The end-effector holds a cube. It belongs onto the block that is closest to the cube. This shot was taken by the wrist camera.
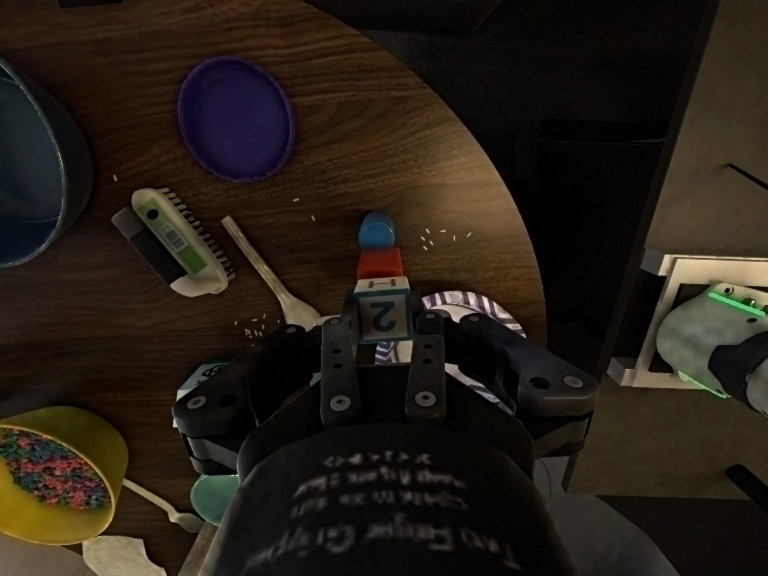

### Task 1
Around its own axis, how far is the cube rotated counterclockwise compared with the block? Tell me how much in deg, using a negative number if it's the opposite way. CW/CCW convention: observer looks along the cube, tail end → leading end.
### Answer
2
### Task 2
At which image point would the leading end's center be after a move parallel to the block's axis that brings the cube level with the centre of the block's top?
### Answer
[384, 295]
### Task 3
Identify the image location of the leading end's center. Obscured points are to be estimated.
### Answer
[384, 300]
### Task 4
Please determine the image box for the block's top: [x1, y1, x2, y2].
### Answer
[356, 268, 404, 313]
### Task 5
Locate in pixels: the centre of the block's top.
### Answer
[380, 291]
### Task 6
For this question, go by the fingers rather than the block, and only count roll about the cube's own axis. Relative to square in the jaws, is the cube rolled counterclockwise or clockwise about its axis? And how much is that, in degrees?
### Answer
1° counterclockwise
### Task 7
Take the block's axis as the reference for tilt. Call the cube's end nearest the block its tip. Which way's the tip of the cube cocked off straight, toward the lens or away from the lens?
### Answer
Away
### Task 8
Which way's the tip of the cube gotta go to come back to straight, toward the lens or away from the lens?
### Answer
Toward
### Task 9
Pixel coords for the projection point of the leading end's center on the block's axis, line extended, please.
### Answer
[380, 296]
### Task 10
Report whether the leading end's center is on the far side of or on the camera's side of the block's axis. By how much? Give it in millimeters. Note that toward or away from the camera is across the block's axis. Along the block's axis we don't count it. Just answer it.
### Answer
2.7 mm to the far side
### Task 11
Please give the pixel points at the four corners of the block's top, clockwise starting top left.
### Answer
[356, 271], [402, 268], [404, 311], [359, 313]
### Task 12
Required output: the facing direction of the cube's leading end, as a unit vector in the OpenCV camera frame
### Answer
[0.00, -0.26, 0.97]
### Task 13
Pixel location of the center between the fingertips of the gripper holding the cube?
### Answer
[383, 302]
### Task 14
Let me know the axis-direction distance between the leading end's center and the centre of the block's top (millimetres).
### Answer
9.1
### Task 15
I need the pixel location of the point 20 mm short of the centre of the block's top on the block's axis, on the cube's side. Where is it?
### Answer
[380, 303]
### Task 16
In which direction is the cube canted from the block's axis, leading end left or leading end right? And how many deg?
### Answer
0°
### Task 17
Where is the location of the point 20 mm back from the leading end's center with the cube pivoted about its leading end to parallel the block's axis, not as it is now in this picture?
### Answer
[384, 314]
